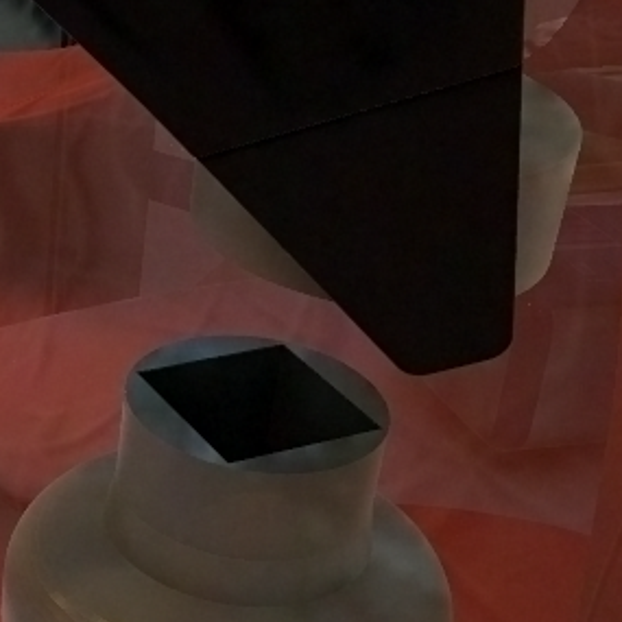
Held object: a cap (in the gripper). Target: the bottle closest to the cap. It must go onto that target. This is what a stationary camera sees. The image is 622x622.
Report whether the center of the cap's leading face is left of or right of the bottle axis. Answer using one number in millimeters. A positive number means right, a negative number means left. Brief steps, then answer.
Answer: Leading end at [369, 223], bottle at [257, 399]
Gap along the axis ≈ 23.4 mm
Pushed straight on, it lands at [334, 406]
Its miss has a component of 77.4 px right
Scale that way ≈ 8.6 px/mm
Offset = 77.4 / 8.6 = 9.0 mm
Answer: 9.0

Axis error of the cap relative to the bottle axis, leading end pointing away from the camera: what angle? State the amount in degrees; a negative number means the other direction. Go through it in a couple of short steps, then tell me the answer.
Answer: If it were straight, the cap would be seen about 67° from end-on
It's seen about 65° from end-on
Its top leans 67 - 65 = 2° towards the camera, so its leading end points away from the camera
Answer: 2

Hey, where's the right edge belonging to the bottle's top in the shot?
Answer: [390, 421]

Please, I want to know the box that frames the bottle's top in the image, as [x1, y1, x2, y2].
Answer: [126, 335, 390, 471]

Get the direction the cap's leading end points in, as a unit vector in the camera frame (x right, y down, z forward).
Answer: [-0.08, 0.83, 0.55]
